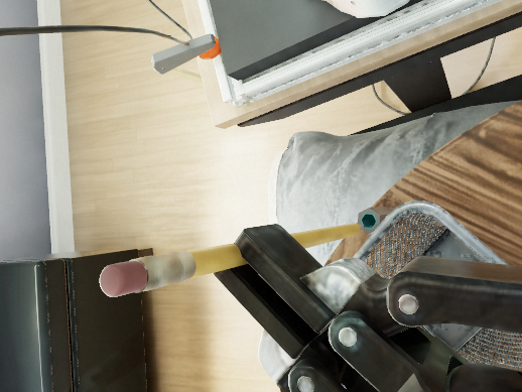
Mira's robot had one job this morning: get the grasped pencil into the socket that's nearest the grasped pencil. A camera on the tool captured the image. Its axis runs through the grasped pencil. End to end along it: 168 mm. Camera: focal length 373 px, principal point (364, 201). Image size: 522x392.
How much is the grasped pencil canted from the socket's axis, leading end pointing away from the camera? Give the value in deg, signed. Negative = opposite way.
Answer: -0.1
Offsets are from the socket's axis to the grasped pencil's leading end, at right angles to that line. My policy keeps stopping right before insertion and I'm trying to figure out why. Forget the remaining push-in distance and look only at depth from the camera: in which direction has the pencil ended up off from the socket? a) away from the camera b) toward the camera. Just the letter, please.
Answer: a
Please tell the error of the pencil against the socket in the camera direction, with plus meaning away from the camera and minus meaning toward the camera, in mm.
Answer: +1.6 mm
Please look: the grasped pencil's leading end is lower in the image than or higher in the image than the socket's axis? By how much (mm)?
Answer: Lower, 3.5 mm
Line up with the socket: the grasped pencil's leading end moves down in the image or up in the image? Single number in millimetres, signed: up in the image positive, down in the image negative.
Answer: 3.5
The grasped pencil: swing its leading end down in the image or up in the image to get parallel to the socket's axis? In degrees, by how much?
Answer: Down, 0.4°
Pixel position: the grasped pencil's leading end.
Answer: (363, 227)
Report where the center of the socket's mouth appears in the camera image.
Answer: (368, 220)
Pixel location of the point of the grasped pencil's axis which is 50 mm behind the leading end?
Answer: (333, 233)
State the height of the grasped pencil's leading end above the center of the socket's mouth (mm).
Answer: 7.2 mm
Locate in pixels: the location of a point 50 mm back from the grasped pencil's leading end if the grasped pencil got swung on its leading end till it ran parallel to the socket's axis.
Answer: (333, 233)
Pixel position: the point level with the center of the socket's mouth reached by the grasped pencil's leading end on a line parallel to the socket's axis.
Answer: (367, 226)
